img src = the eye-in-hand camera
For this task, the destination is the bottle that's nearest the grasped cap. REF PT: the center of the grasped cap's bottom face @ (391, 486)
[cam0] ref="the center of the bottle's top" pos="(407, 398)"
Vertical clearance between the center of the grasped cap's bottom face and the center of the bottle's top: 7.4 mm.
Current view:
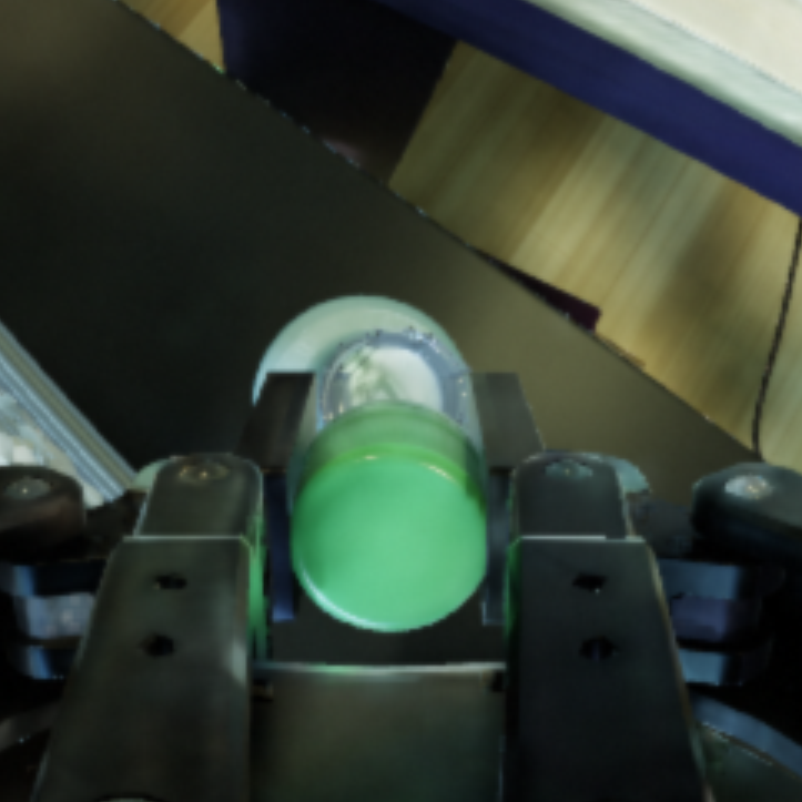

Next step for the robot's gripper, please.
Tilt the grasped cap's back end 7° right and 16° up in the image, pivoting on its leading end. Shift the grasped cap 3.3 mm right and 12.4 mm up in the image. Then guide it straight on.
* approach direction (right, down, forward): [-0.08, 0.20, 0.98]
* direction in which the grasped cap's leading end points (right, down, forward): [0.05, -0.08, 1.00]
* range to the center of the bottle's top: 14.0 cm
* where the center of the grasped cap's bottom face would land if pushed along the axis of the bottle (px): (385, 483)
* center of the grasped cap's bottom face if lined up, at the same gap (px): (415, 397)
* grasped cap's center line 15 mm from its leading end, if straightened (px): (406, 495)
